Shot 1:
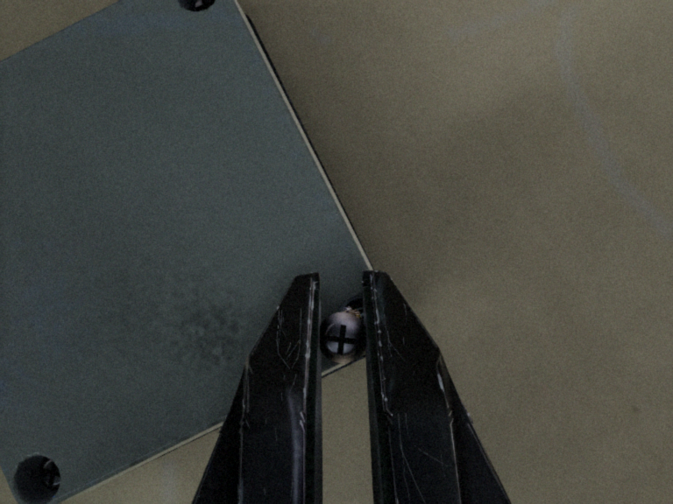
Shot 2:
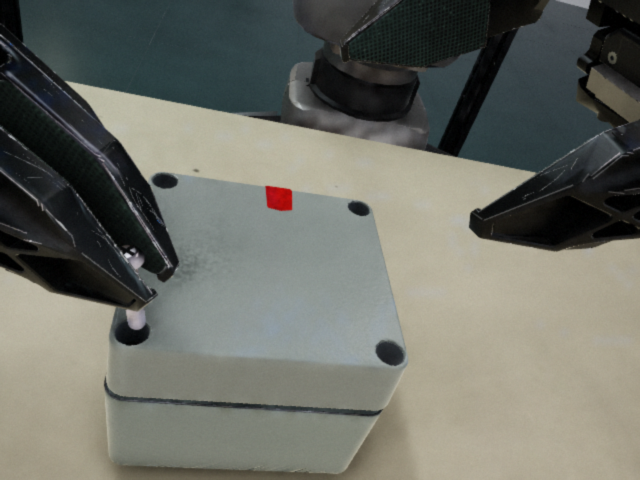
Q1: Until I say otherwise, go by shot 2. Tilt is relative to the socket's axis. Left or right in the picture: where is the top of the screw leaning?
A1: Left
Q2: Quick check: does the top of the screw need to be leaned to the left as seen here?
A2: No.
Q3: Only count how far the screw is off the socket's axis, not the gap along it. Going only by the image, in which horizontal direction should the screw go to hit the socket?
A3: Leftward
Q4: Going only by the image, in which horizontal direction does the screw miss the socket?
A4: Rightward
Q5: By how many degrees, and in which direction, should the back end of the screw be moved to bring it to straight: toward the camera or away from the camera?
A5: 4°, toward the camera
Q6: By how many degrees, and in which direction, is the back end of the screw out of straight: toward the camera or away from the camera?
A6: 4°, away from the camera
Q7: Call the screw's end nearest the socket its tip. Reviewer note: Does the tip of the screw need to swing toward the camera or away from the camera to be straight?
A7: The tip needs to swing 4° away from the camera.
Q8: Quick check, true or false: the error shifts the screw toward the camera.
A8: False
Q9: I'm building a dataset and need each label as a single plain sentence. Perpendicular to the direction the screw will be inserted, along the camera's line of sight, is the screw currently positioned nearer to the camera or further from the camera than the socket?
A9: It is positioned further from the camera.
